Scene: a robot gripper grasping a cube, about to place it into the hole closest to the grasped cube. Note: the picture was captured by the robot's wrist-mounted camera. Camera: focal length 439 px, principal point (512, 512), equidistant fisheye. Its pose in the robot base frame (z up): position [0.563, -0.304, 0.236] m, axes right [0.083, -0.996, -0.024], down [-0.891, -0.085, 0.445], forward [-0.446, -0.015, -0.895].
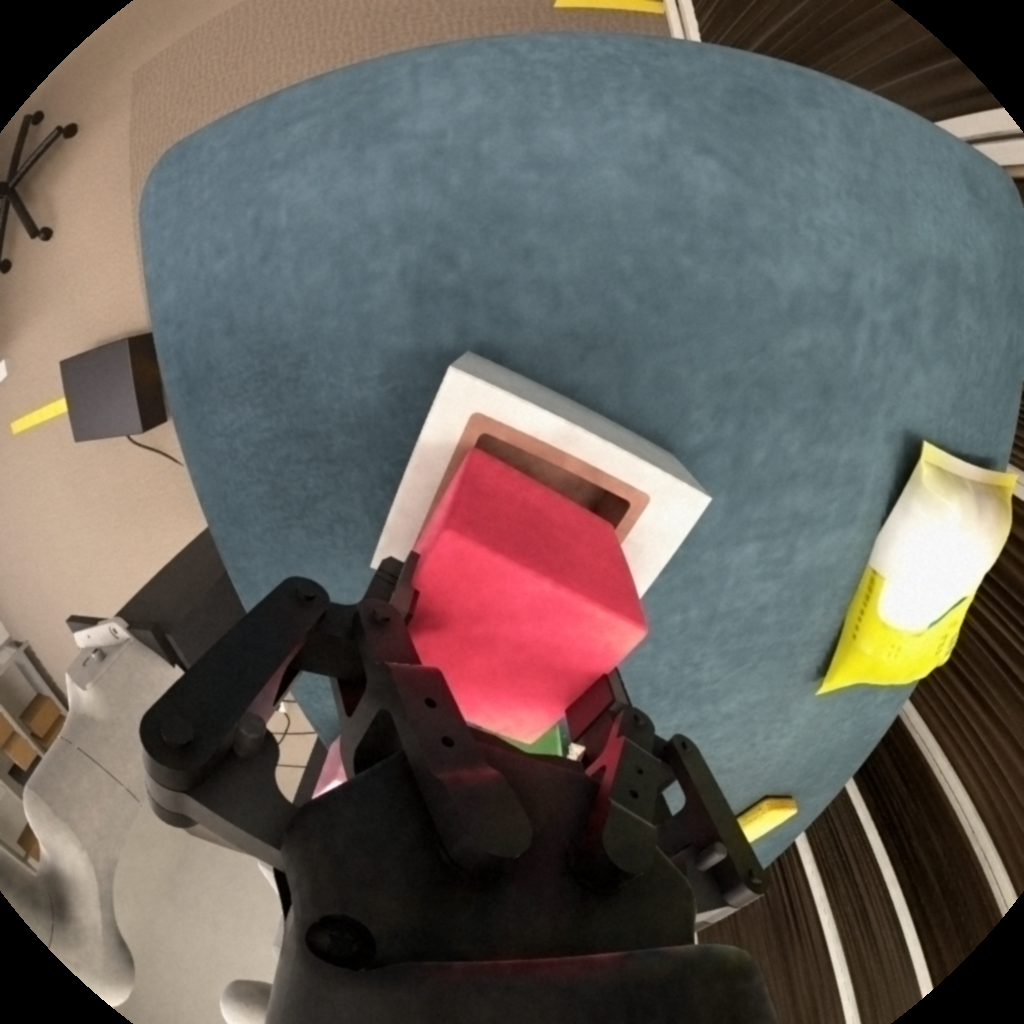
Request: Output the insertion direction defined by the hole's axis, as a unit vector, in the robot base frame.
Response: [0.00, 0.00, -1.00]
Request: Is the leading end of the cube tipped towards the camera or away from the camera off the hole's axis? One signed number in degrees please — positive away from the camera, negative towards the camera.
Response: -1
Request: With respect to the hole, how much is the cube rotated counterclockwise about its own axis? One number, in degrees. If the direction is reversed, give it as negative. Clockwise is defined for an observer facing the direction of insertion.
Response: -5
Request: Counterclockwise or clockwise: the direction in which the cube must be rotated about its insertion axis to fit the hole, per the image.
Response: counterclockwise
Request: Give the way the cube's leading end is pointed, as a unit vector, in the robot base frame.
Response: [0.01, 0.00, -1.00]
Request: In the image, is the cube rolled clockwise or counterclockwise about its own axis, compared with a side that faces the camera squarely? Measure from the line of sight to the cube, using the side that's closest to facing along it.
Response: Clockwise
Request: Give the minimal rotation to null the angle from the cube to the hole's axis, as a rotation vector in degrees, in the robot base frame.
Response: [0, 1, 0]
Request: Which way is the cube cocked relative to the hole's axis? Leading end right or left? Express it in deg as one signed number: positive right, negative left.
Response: 0
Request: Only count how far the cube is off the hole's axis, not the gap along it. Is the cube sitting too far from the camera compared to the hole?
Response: Yes
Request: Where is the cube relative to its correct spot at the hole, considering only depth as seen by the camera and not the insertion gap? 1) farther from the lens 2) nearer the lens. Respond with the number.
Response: 1
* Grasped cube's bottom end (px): (505, 547)
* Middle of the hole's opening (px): (522, 535)
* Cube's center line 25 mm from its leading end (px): (502, 580)
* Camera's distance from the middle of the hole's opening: 19.5 cm
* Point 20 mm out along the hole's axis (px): (522, 559)
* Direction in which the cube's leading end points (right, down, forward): [0.03, -0.45, 0.89]
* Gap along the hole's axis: 2 mm
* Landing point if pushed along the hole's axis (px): (505, 544)
